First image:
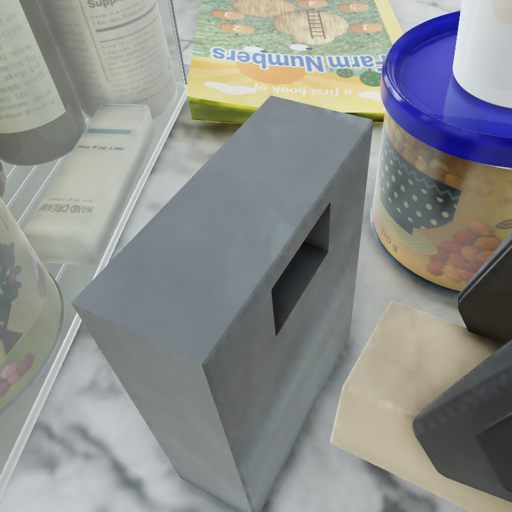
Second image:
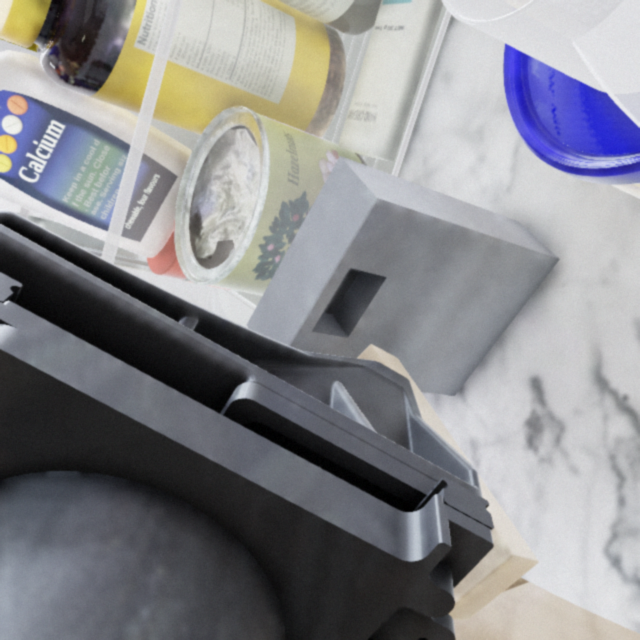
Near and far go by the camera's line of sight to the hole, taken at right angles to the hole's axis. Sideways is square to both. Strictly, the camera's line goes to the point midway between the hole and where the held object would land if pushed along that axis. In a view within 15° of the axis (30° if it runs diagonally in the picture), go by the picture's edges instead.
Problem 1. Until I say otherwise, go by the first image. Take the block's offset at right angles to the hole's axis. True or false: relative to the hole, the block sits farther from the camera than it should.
False

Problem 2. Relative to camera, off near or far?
Near

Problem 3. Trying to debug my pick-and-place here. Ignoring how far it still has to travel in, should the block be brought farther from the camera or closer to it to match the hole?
Farther

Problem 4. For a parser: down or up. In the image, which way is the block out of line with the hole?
down

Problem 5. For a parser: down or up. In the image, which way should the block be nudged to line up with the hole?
up
